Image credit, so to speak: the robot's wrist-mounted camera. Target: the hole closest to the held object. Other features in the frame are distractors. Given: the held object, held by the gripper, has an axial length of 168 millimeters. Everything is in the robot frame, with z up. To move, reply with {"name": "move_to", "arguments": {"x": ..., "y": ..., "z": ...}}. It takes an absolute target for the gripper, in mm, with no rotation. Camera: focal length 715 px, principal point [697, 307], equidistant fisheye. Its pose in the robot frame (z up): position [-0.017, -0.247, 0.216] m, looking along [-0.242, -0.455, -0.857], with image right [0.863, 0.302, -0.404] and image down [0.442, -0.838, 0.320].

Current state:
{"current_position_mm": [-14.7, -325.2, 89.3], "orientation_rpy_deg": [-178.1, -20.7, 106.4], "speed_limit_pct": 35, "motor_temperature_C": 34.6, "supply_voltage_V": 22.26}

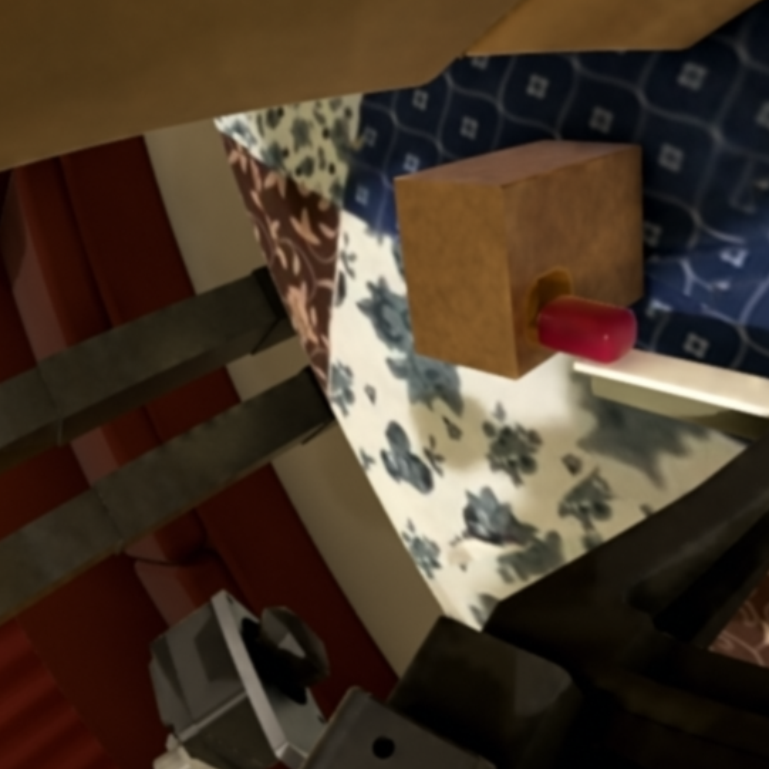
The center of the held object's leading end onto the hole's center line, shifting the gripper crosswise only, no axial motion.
{"name": "move_to", "arguments": {"x": -14.9, "y": -324.7, "z": 83.9}}
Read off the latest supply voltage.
22.26 V
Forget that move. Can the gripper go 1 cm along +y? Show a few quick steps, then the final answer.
Now at [-14.7, -325.2, 89.3]
Move by [0.0, 10.0, 0.0]
x: -14.7 + 0.0 = -14.7
y: -325.2 + 10.0 = -315.2
z: 89.3 + 0.0 = 89.3
=> {"name": "move_to", "arguments": {"x": -14.7, "y": -315.2, "z": 89.3}}
